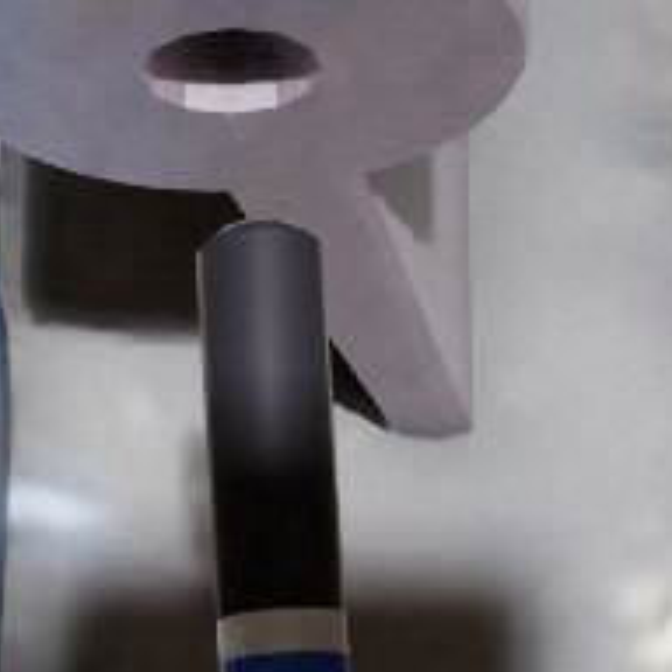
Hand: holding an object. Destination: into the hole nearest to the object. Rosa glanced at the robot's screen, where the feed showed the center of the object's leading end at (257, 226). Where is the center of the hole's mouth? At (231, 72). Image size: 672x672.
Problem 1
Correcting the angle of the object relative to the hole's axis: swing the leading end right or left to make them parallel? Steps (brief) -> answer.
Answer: Leading end at (257, 226)
20 mm back along its center line: (277, 559)
If it were straight, that would be at (259, 554)
The difference has a component of 18.4 px right
At about 17.08 px/mm, that's 18.4 / 17.08 = 1.1 mm
Its tail end leans asin(1.1 / 20) = 3° that way, so its leading end points left
So: Right
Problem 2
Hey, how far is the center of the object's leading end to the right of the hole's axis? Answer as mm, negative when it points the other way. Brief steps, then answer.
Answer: Leading end at (257, 226), hole at (231, 72)
Gap along the axis ≈ 10.5 mm
Pushed straight in, it lands at (256, 59)
Its miss has a component of 25.0 px right
Scale that way ≈ 16.58 px/mm
Offset = 25.0 / 16.58 = 1.5 mm
So: 1.5
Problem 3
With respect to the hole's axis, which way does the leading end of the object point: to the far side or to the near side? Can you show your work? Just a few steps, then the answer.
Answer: Leading end at (257, 226)
20 mm back along its center line: (277, 559)
If it were straight, that would be at (259, 554)
The difference has a component of 6.4 px to the far side
At about 4.25 px/mm, that's 6.4 / 4.25 = 1.5 mm
Its tail end leans asin(1.5 / 20) = 4° that way, so its leading end points to the near side
So: Near side
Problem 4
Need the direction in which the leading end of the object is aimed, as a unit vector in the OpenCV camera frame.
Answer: [-0.06, -1.00, 0.05]
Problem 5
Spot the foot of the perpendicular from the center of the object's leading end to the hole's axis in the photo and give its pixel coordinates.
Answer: (232, 237)
